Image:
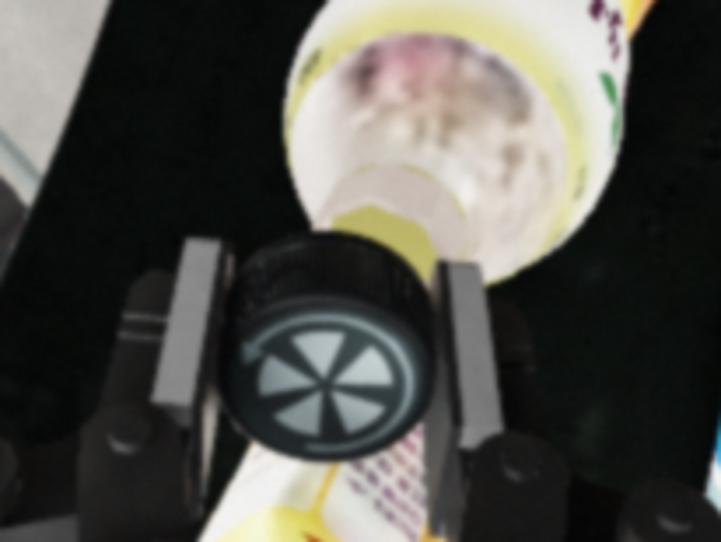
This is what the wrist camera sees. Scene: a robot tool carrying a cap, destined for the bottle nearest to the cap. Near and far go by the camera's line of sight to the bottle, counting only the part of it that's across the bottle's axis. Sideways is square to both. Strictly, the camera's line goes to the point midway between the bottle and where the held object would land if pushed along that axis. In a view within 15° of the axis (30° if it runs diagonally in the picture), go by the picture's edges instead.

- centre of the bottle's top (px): x=377, y=267
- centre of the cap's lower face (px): x=328, y=318
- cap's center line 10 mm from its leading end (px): x=326, y=358
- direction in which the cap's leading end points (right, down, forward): [-0.01, -0.55, 0.84]
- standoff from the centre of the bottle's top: 0.017 m
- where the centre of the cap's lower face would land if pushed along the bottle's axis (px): x=358, y=264
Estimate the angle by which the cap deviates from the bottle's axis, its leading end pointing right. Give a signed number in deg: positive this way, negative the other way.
-15
